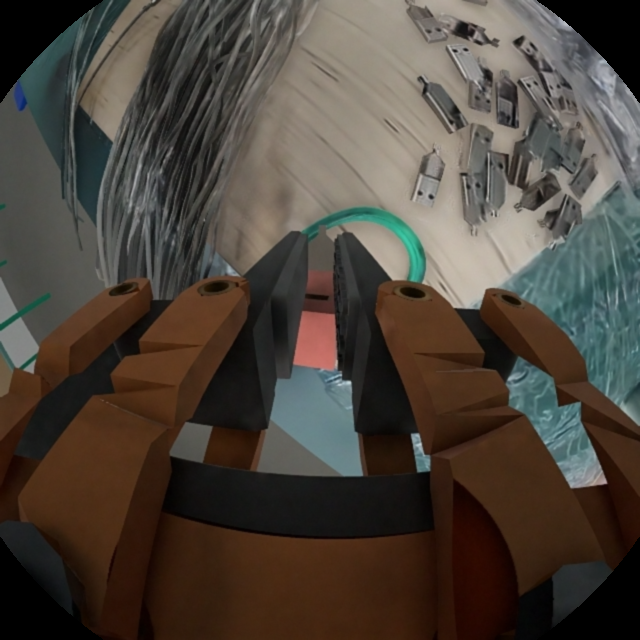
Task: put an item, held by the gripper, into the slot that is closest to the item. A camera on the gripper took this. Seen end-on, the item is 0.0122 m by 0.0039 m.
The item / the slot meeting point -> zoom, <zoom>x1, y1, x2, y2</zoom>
<zoom>270, 230, 380, 340</zoom>
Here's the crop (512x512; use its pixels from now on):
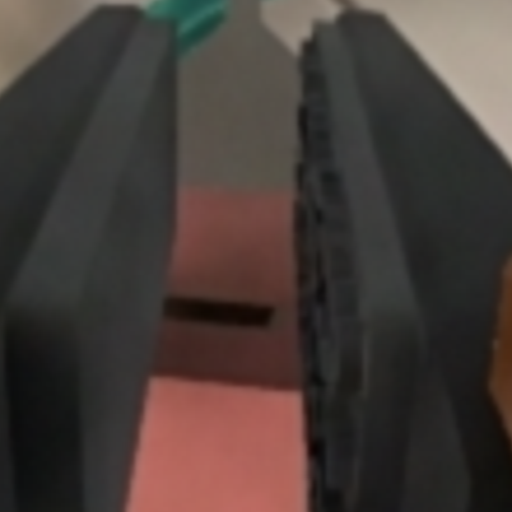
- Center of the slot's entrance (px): [200, 310]
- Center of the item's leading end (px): [234, 189]
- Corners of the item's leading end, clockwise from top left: [161, 188], [172, 187], [307, 191], [300, 192]
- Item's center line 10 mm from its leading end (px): [238, 75]
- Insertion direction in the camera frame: [-0.01, 0.87, 0.49]
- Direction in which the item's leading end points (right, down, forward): [-0.03, 0.98, 0.21]
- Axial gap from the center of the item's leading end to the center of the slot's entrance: 12 mm
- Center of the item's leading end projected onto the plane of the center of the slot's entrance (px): [233, 309]
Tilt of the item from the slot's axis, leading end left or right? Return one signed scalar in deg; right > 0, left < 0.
-2
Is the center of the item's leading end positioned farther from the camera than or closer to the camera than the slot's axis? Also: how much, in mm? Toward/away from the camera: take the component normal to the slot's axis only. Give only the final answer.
0 mm
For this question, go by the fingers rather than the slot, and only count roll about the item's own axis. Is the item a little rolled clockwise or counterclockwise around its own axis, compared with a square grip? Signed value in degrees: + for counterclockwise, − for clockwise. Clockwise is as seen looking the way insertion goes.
-11
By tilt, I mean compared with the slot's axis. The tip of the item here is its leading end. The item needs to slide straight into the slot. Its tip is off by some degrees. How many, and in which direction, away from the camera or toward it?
17 degrees, toward the camera.
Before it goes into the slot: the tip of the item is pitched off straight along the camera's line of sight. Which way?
Toward the lens
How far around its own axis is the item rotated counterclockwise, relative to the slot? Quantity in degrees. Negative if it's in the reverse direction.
0
